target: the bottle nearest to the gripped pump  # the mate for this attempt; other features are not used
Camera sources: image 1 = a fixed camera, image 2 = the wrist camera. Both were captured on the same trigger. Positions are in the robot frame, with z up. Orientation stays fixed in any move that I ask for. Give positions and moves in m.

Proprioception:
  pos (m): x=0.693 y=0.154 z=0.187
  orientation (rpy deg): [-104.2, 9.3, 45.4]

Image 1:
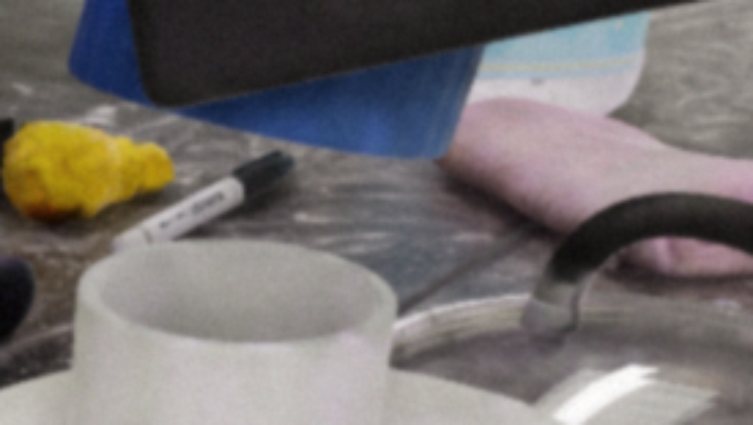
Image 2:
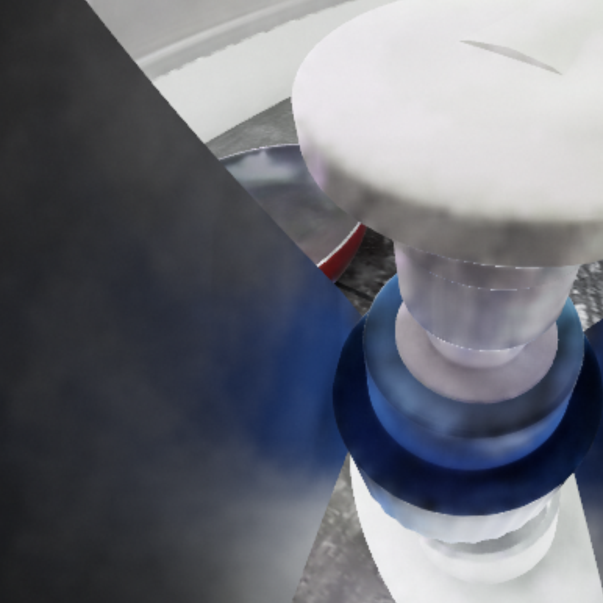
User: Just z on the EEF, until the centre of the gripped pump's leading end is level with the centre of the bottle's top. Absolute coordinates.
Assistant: x=0.693 y=0.154 z=0.171
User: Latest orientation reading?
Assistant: [-104.2, 9.3, 45.4]
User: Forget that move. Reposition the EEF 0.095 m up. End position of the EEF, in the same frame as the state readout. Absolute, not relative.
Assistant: x=0.693 y=0.154 z=0.282
